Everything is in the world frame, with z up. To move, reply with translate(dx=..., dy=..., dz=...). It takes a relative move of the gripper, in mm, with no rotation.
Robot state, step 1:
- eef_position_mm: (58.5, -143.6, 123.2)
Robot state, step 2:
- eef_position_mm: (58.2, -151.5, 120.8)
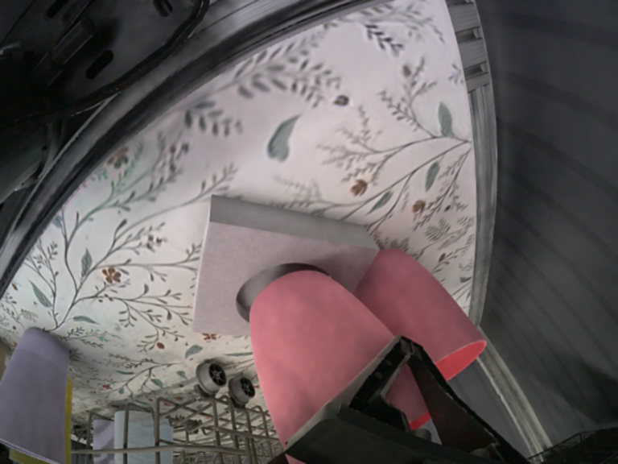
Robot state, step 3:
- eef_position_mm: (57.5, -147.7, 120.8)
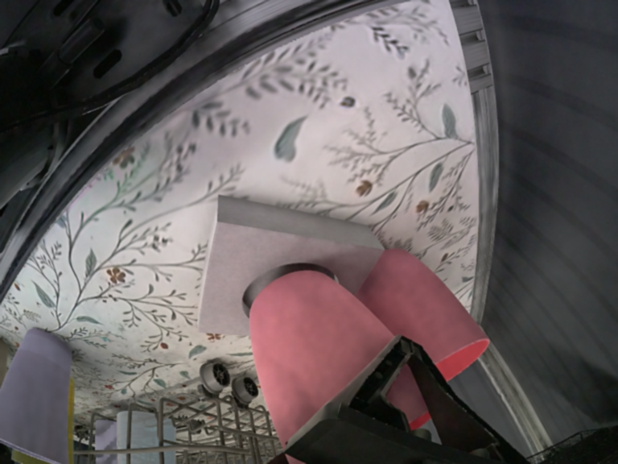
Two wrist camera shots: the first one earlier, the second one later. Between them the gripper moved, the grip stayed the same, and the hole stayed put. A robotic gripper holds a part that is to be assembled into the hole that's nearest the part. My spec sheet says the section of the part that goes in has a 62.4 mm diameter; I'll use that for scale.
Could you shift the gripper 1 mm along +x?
translate(dx=1.0, dy=0.0, dz=0.0)
